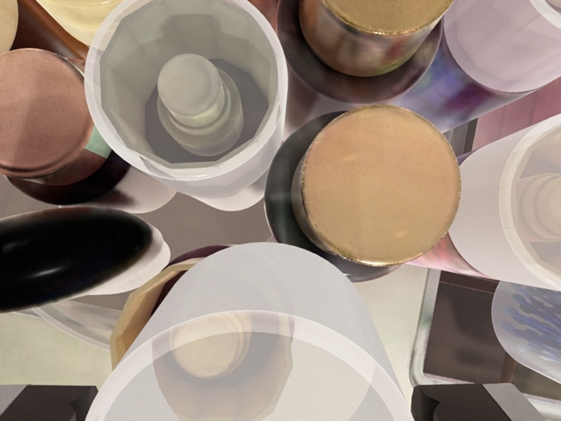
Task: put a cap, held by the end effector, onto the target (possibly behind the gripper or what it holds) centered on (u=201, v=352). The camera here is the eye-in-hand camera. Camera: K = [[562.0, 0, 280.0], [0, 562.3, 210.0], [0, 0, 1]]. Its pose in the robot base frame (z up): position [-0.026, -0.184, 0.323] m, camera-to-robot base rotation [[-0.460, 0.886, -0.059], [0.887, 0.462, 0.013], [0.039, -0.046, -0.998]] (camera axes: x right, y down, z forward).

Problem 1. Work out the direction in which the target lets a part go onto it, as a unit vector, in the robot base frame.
[0.00, 0.00, -1.00]
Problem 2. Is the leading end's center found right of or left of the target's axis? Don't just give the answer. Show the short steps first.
Leading end at [264, 351], target at [201, 352]
Gap along the axis ≈ 9.7 mm
Pushed straight on, it lands at [263, 343]
Its miss has a component of 62.2 px right
Scale that way ≈ 4.27 px/mm
Offset = 62.2 / 4.27 = 14.6 mm
=> Right
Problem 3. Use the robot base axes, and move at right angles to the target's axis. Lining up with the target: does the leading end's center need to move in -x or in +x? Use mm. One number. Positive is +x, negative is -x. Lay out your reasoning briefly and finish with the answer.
Move right ≈ -14.6 mm, along [-0.46, 0.89, 0.00]
Move down in the image ≈ 2.1 mm, along [0.89, 0.46, 0.00]
x: -14.6 × -0.46 + 2.1 × 0.89 = 8.6 mm
=> 8.6
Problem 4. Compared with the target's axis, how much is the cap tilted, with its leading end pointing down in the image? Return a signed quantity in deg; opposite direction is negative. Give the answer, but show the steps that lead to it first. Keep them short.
Leading end at [264, 351]
20 mm back along its center line: [260, 394]
If it were straight, that would be at [265, 374]
The difference has a component of 21.2 px down in the image
At about 5.55 px/mm, that's 21.2 / 5.55 = 3.8 mm
Its back end leans asin(3.8 / 20) = 11° that way, so its leading end points up in the image
=> -11
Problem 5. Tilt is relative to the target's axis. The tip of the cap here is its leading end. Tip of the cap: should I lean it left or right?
Left.
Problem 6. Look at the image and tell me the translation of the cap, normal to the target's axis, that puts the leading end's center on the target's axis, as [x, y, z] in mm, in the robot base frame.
[8.6, -11.9, 0.0]
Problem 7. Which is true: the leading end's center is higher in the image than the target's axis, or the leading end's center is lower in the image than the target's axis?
Higher
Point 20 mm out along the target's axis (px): [191, 373]
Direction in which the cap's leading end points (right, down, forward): [0.00, -0.14, 0.99]
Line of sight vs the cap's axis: 22°
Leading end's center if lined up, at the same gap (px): [197, 362]
